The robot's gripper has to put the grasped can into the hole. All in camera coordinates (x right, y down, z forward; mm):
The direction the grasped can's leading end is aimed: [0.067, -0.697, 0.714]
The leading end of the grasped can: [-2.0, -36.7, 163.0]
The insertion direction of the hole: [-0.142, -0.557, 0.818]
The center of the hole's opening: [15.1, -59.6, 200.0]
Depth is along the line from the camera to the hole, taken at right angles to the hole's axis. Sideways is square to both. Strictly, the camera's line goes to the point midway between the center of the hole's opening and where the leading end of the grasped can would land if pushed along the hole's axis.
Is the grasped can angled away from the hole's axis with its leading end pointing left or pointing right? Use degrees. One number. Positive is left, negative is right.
-15

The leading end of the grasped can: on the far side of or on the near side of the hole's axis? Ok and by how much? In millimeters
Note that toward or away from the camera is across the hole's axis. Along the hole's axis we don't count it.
12.2 mm to the near side

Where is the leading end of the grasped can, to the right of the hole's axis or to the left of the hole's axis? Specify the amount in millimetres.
19.8 mm left

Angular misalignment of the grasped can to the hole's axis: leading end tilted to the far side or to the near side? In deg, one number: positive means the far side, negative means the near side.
-4
